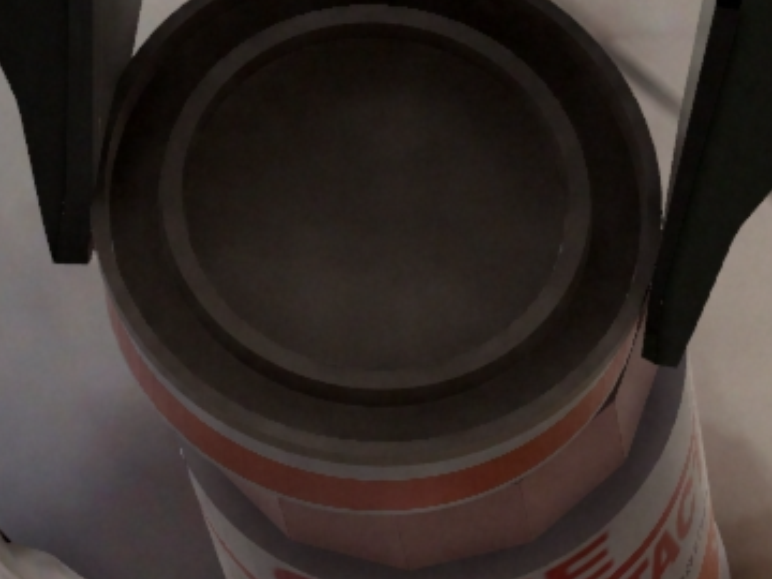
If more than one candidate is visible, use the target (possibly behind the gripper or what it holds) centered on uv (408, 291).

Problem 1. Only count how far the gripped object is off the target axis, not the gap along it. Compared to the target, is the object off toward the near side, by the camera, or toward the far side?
Toward the far side, 1.6 mm.
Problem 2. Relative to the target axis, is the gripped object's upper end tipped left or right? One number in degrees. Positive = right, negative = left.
8
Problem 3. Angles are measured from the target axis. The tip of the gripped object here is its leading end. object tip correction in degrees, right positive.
8
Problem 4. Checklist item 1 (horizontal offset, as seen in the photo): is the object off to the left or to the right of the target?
Left
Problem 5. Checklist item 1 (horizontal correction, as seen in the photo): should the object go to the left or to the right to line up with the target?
Right
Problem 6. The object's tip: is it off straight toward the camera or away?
Away, by 3°.
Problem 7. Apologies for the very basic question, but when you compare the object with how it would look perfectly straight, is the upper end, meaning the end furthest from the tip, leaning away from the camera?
No
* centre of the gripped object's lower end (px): [371, 266]
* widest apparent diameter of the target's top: 481 px
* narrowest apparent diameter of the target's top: 418 px
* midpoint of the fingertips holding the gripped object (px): [375, 239]
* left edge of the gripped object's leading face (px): [103, 316]
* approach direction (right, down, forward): [0.14, 0.46, 0.88]
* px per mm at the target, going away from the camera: 7.0
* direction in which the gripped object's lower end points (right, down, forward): [0.00, 0.43, 0.90]
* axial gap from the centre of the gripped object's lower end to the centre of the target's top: 5.7 mm
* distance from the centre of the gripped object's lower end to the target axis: 4.0 mm
